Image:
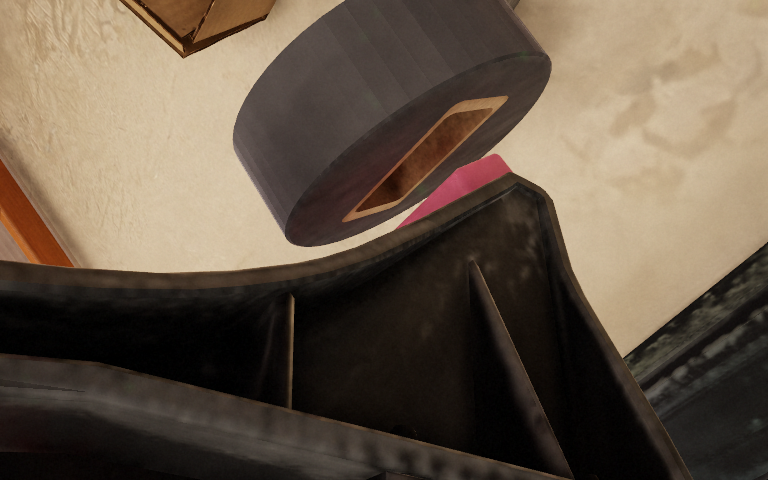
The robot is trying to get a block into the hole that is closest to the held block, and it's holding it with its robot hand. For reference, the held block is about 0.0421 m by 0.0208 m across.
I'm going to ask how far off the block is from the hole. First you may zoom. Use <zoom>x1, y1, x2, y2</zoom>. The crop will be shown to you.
<zoom>330, 70, 590, 330</zoom>
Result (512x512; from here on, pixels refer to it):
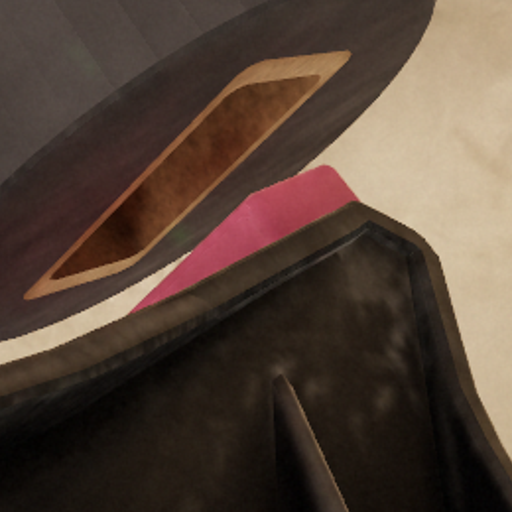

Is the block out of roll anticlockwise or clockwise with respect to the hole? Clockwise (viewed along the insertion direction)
anticlockwise

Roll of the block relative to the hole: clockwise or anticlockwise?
anticlockwise

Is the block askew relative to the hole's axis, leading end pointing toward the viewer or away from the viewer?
toward

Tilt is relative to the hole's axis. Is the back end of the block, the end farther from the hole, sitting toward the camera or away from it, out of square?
Away from it

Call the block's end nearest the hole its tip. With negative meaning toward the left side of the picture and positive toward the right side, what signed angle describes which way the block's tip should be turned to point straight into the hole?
+2°

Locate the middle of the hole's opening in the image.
(180, 182)

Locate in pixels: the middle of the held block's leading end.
(195, 266)

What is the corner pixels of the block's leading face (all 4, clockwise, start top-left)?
(67, 367), (247, 192), (334, 156), (155, 322)

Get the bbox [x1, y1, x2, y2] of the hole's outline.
[42, 72, 327, 283]

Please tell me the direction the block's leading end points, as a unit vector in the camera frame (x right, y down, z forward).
[-0.57, -0.80, 0.16]

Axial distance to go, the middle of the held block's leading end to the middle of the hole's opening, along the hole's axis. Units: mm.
10.9 mm

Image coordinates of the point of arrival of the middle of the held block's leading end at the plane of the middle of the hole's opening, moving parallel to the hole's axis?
(151, 200)
